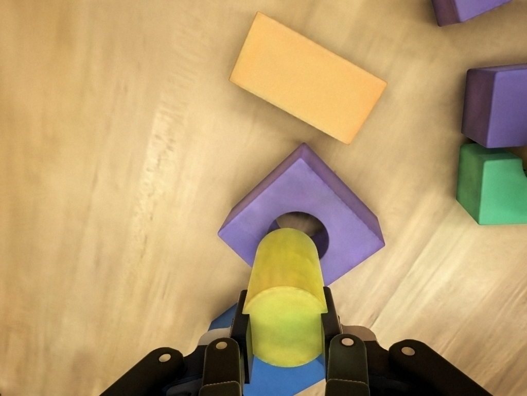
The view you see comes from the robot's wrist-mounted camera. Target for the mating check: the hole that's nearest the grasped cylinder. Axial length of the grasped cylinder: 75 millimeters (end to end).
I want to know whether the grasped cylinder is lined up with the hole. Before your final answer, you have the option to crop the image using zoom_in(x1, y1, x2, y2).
zoom_in(150, 126, 420, 396)
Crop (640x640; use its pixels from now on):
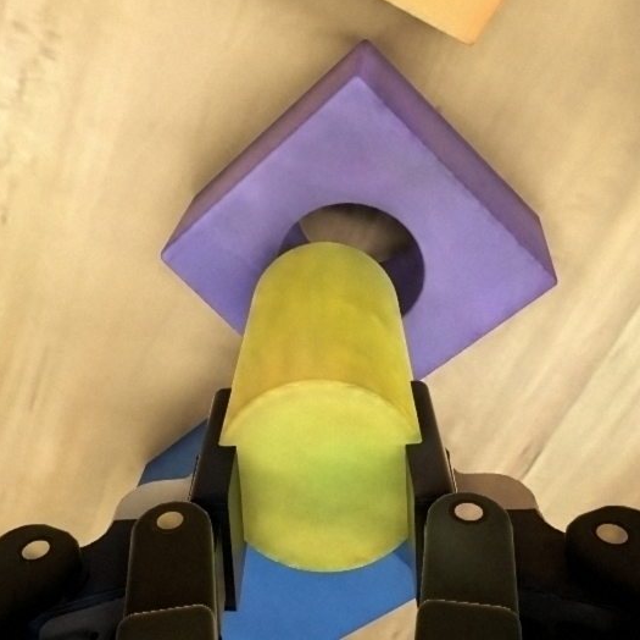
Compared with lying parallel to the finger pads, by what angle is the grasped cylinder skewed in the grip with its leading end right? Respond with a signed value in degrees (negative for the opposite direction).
0
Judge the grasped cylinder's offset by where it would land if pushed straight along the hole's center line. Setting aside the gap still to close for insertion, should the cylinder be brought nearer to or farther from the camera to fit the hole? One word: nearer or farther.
nearer
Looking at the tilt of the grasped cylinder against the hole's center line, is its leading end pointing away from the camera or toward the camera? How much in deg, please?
Away, 9 degrees
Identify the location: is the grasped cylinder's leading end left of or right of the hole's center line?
Left
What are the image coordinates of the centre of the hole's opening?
(349, 270)
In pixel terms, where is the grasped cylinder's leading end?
(324, 310)
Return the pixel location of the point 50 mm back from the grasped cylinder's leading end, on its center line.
(322, 409)
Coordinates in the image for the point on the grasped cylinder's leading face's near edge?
(336, 241)
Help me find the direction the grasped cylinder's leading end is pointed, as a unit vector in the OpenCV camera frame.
[0.07, -0.24, 0.97]
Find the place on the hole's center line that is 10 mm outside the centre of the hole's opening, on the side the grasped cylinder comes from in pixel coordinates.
(346, 289)
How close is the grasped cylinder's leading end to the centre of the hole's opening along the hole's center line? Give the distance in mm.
7.1 mm
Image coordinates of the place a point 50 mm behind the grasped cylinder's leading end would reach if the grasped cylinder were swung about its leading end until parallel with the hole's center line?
(298, 437)
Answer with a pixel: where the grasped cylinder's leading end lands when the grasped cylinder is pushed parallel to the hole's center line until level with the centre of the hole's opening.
(327, 296)
